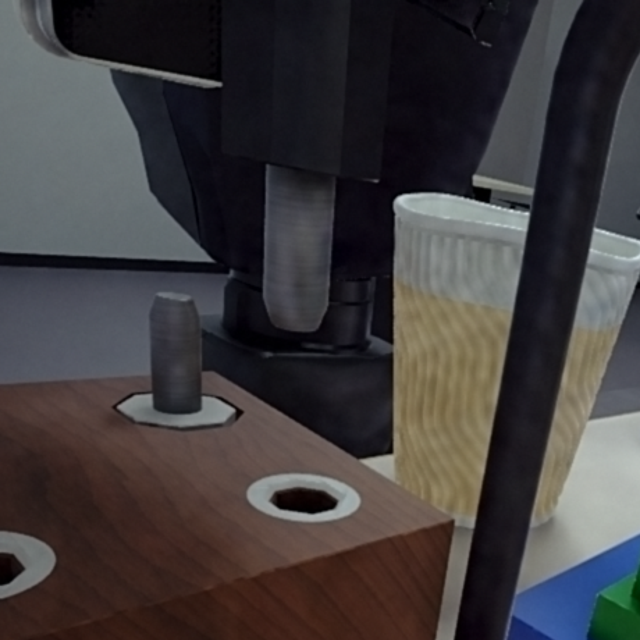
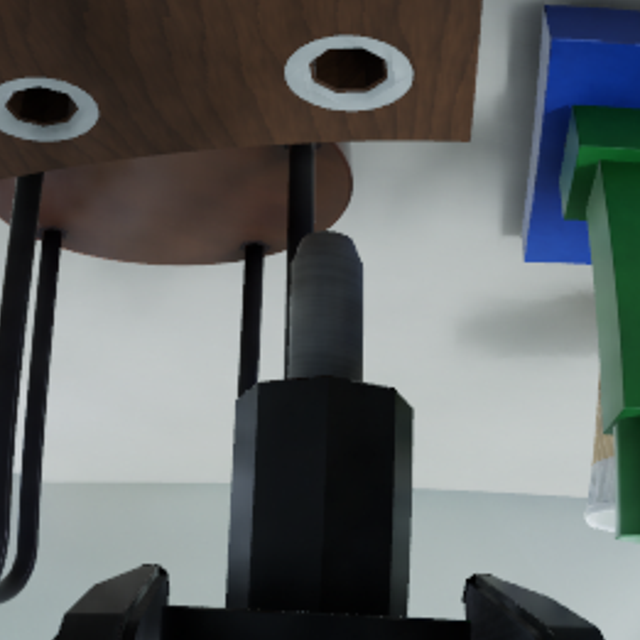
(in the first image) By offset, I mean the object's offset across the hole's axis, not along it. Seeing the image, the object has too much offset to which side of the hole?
The left
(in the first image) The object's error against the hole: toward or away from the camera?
Toward
